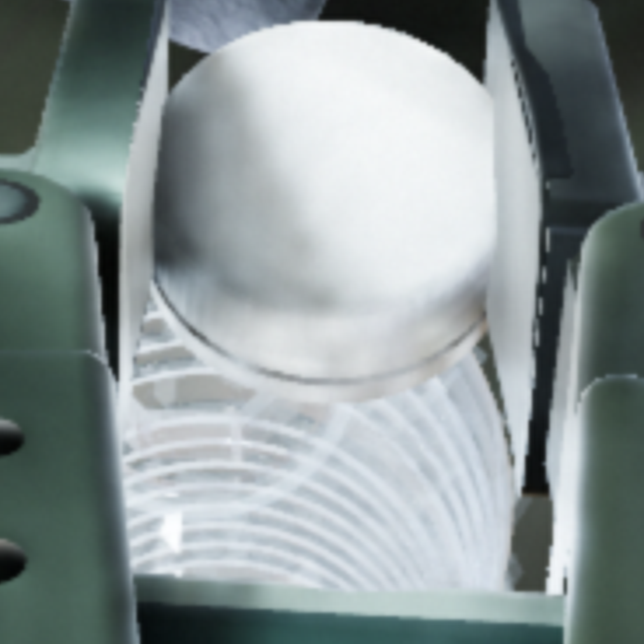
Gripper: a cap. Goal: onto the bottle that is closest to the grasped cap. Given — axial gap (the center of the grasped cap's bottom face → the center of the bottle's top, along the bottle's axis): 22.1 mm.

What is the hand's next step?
Swing the cap's rear end 9.1° toward the viewer, pivoting on its lower end. Move the cap 10.7 mm to the left and 4.6 mm away from the viewer. Then push it straight on.
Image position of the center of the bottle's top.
(195, 309)
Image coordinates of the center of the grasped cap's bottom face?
(326, 247)
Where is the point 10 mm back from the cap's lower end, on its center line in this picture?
(331, 170)
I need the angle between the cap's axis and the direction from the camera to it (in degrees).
34.8
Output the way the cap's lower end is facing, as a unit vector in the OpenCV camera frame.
[0.00, 0.63, 0.77]
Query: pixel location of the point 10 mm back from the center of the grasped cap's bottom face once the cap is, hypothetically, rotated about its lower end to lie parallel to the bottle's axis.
(330, 188)
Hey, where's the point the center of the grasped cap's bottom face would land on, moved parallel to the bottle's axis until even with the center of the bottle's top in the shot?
(318, 358)
